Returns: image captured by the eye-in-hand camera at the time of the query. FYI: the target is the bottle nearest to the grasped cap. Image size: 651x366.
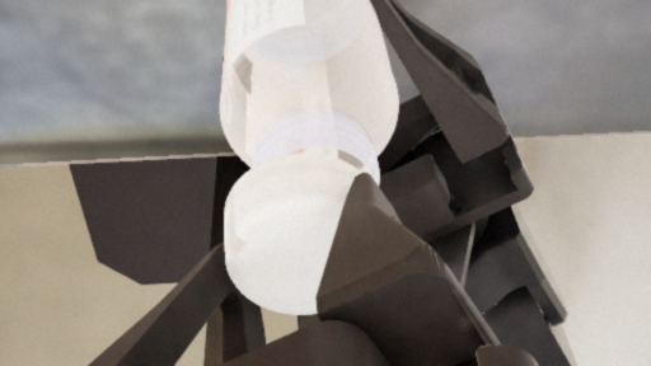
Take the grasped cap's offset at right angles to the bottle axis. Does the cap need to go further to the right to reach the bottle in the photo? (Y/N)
Y
